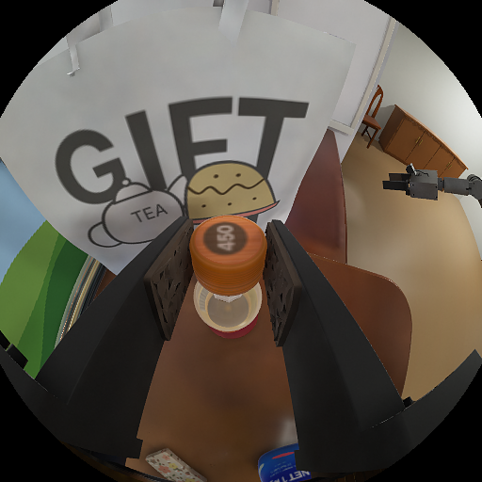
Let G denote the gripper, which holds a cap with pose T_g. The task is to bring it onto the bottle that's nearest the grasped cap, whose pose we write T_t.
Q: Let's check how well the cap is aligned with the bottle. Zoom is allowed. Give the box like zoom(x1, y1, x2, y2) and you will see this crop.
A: zoom(160, 220, 300, 360)
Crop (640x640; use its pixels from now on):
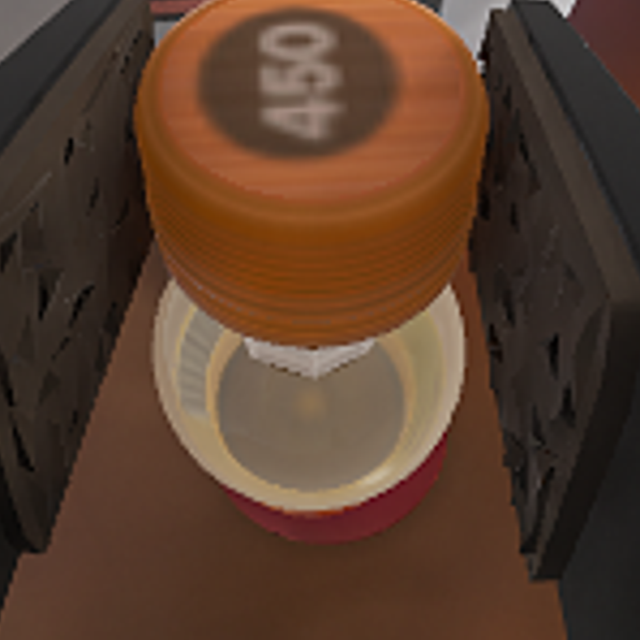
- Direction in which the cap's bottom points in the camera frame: [-0.05, 0.69, 0.72]
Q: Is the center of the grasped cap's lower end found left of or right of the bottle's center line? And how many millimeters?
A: Right, 0.8 mm
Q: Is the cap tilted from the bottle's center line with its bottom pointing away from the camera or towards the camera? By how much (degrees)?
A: Towards, 16 degrees
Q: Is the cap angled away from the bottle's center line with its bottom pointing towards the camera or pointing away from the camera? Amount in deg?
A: Towards, 16 degrees
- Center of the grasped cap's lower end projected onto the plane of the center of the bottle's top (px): [312, 304]
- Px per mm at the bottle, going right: 6.8
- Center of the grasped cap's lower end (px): [312, 209]
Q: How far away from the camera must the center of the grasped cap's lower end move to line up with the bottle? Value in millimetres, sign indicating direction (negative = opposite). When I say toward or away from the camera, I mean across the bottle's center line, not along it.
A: 5.0
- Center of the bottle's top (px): [306, 271]
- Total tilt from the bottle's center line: 16 degrees
